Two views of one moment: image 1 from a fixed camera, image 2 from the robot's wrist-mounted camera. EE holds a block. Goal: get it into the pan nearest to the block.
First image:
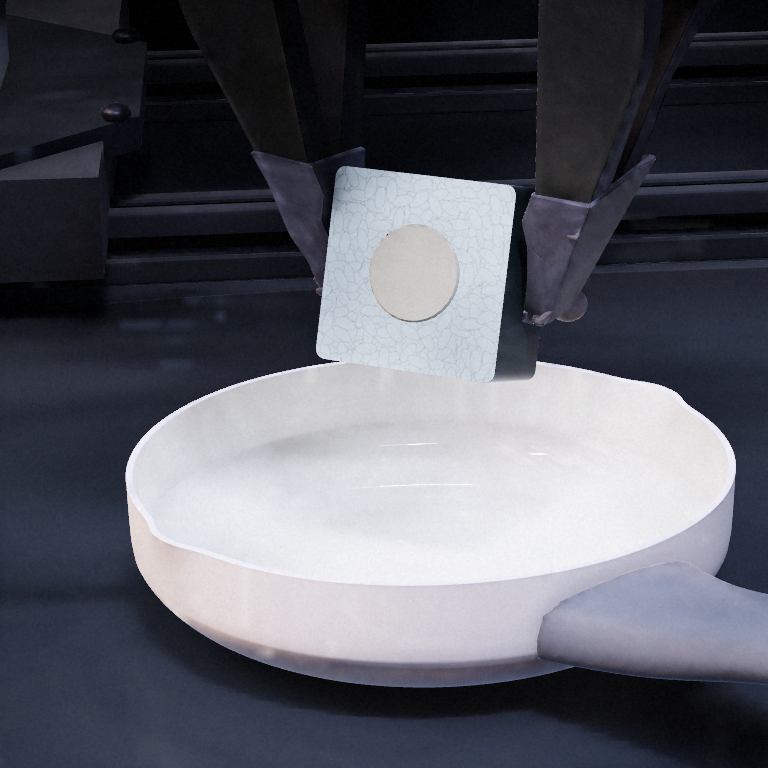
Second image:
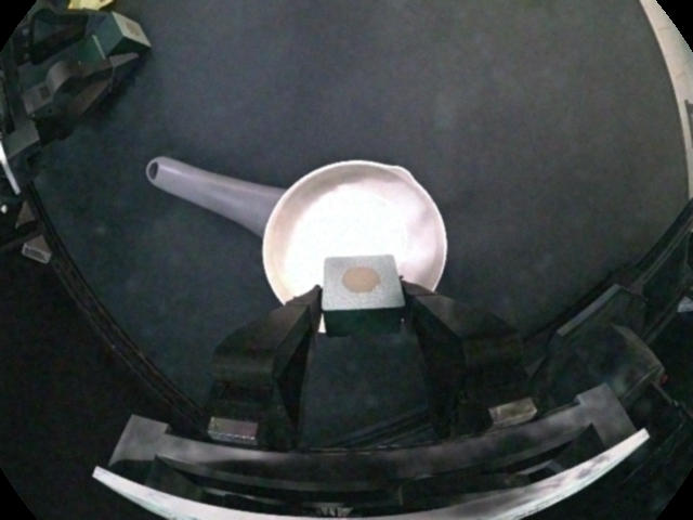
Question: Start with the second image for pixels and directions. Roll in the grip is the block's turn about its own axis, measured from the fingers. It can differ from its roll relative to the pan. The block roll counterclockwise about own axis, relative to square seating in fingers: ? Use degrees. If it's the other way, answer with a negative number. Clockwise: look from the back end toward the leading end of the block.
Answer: -1
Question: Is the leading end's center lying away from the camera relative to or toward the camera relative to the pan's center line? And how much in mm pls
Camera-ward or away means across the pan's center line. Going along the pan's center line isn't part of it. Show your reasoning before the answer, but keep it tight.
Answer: The second image: leading end at (359, 270), pan at (357, 258)
The first image: leading end at (425, 369), pan at (425, 458)
Let g be the gap along the axis, d the offset away from the second image's camera, and s the offset to the right in the second image
s ≈ -0.1 mm
In the second image it looks 6.7 mm out along the axis: 0.37 g + 0.93 d = 6.7
In the first image it looks 16.9 mm out along the axis: 0.93 g + 0.36 d + 0.12 s = 16.9
Solving: g = 18.2 mm, d = 0.0 mm
=> 0.0 mm
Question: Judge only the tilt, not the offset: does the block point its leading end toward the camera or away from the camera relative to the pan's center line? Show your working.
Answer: Leading end at (359, 270)
30 mm back along its center line: (362, 312)
If it were straight, that would be at (362, 297)
The difference has a component of 16.5 px away from the camera
At about 1.82 px/mm, that's 16.5 / 1.82 = 9.1 mm
Its back end leans asin(9.1 / 30) = 18° that way, so its leading end points toward the camera
=> toward
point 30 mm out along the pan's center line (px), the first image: (424, 311)
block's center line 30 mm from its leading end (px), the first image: (443, 213)
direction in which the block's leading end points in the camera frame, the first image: [-0.12, 0.99, 0.08]
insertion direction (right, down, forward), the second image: [-0.01, -0.37, 0.93]
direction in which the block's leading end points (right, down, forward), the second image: [-0.02, -0.64, 0.77]
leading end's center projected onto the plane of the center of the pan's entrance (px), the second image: (357, 258)
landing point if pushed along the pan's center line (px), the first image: (426, 459)
